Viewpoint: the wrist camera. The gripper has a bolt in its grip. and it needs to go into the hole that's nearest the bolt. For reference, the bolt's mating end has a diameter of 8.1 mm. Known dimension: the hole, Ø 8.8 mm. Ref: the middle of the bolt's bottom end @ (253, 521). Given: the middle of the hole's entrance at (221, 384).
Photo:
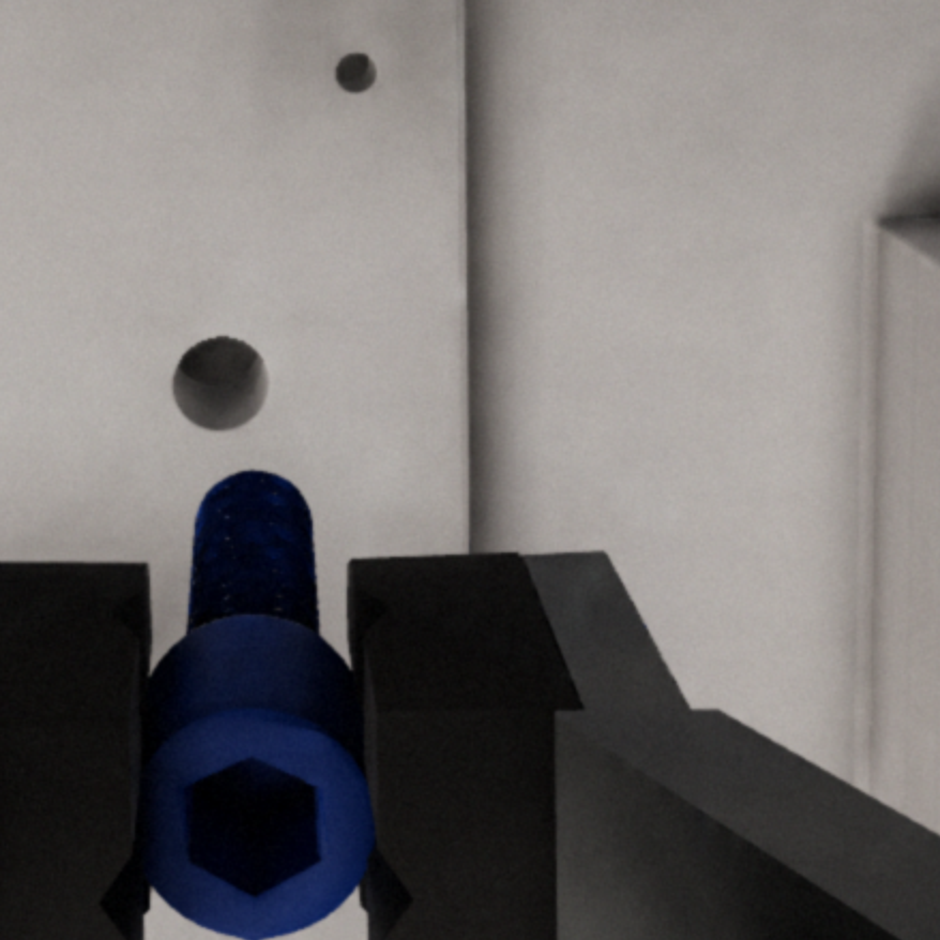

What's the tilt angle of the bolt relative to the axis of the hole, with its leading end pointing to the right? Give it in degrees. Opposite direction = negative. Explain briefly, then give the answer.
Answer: Leading end at (253, 521)
20 mm back along its center line: (253, 715)
If it were straight, that would be at (284, 716)
The difference has a component of 30.6 px to the left
At about 17.95 px/mm, that's 30.6 / 17.95 = 1.7 mm
Its back end leans asin(1.7 / 20) = 5° that way, so its leading end points to the right
Answer: 5
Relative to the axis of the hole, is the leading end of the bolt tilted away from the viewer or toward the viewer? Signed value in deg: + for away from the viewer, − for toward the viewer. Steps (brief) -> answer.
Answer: If it were straight, the bolt would be seen about 30° from end-on
It's seen about 29° from end-on
Its back end leans 30 - 29 = 1° toward the viewer, so its leading end points away from the viewer
Answer: 1
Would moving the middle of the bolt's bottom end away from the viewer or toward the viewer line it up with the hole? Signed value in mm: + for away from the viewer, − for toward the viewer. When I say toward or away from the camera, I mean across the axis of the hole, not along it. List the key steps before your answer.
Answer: Leading end at (253, 521), hole at (221, 384)
Gap along the axis ≈ 34.9 mm
Pushed straight in, it lands at (221, 318)
Its miss has a component of 65.0 px toward the viewer
Scale that way ≈ 10.28 px/mm
Offset = 65.0 / 10.28 = 6.3 mm
Answer: 6.3
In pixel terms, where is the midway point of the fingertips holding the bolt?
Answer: (250, 664)
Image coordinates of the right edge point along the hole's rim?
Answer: (268, 376)
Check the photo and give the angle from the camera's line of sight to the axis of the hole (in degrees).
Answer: 25
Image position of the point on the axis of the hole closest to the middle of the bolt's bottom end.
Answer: (253, 608)
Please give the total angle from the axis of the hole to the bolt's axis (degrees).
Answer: 5
